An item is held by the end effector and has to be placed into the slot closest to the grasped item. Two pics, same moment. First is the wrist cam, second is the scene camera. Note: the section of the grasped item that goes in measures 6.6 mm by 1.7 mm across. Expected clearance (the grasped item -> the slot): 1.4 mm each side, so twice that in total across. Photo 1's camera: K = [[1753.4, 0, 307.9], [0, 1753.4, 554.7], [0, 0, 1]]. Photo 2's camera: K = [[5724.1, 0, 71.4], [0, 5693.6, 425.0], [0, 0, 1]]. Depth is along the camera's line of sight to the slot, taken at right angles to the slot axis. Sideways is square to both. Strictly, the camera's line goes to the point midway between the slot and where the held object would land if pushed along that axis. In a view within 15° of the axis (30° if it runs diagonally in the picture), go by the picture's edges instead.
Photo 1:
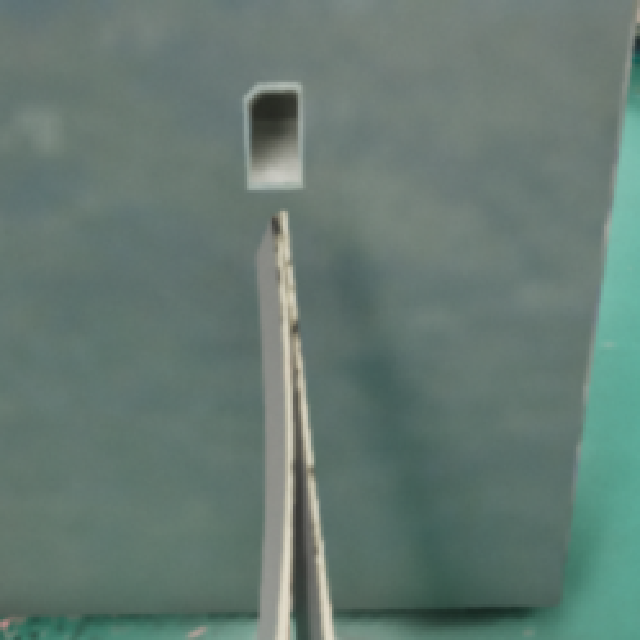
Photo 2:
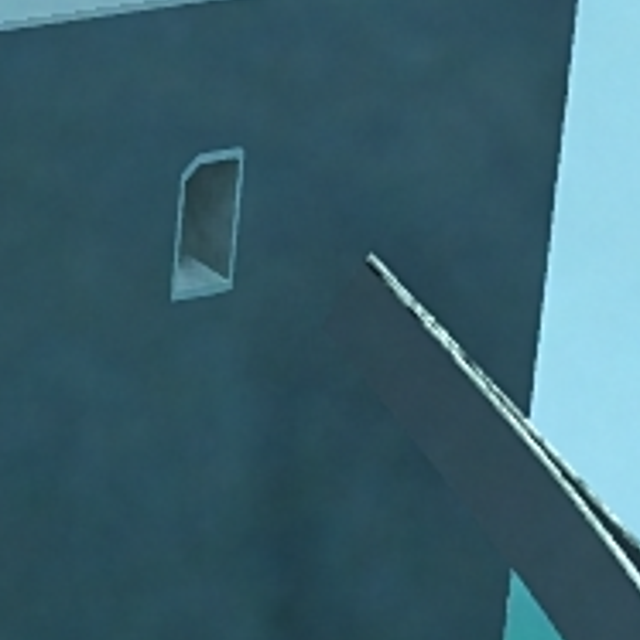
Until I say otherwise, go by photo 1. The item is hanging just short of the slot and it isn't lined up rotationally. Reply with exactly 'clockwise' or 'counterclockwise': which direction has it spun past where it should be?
clockwise

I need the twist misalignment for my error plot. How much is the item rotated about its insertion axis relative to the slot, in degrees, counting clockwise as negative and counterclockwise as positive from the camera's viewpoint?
-15°

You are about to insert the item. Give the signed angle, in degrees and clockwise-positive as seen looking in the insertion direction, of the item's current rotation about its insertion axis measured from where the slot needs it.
+15°

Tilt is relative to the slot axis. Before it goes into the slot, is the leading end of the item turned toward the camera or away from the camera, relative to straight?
toward

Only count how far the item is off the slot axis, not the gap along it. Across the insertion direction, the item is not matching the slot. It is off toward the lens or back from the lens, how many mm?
Toward the lens, 2 mm.

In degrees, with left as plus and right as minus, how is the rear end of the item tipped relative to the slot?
-2°

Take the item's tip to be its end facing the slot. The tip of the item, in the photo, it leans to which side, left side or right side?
left
